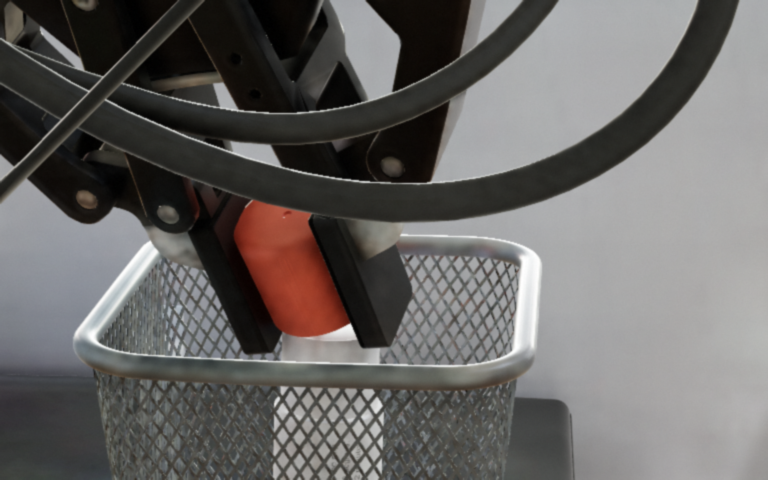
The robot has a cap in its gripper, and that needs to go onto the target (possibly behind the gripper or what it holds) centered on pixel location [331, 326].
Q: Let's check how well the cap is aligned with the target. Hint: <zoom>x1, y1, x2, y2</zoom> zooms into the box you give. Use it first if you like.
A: <zoom>200, 160, 430, 390</zoom>
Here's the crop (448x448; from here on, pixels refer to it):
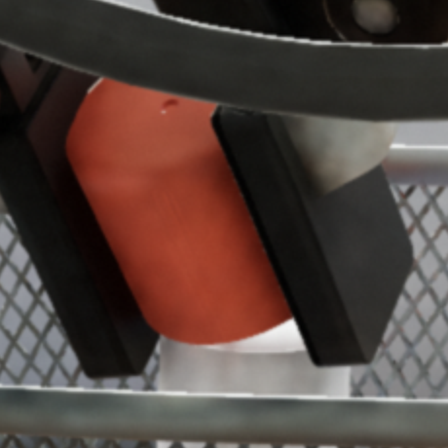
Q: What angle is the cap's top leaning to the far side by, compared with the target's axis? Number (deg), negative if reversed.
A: -23.2
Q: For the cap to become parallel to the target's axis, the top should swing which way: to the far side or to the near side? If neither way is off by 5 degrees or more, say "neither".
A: far side
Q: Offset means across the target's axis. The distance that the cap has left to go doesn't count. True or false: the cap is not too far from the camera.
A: True
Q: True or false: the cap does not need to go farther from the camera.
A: False
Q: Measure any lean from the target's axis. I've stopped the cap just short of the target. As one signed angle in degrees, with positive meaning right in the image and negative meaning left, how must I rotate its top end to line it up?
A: 20.8°
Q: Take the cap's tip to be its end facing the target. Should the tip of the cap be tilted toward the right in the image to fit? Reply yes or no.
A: no
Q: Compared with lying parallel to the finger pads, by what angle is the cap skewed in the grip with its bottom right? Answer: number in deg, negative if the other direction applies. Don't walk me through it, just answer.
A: -0.4
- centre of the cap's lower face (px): (244, 268)
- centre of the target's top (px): (255, 323)
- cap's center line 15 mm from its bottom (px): (201, 175)
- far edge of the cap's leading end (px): (231, 203)
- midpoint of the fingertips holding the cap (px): (252, 320)
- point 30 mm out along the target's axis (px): (261, 81)
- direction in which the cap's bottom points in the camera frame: [0.32, 0.74, 0.58]
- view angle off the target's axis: 72.6 degrees
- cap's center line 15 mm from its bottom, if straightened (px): (247, 146)
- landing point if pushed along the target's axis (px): (243, 329)
